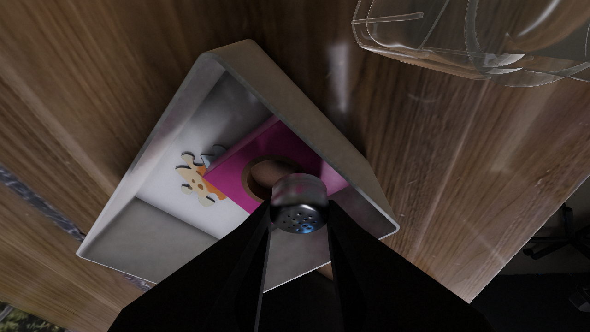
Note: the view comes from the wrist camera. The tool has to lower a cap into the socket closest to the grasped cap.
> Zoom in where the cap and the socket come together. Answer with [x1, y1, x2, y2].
[200, 70, 380, 250]
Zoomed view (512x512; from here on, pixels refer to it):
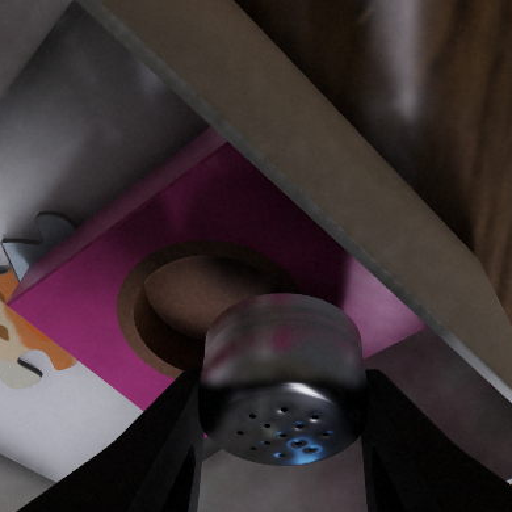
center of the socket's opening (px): (212, 321)
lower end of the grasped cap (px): (283, 347)
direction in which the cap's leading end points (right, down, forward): [0.02, -0.68, 0.73]
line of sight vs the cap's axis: 51°
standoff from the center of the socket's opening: 11 mm
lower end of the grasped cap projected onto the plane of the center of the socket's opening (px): (283, 313)
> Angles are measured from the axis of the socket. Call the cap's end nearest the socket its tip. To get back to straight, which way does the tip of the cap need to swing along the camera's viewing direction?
Away from the camera
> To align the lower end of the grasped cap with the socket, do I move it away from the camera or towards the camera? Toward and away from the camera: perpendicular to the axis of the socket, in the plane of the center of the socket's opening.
away
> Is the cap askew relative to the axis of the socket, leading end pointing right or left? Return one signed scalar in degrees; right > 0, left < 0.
-1
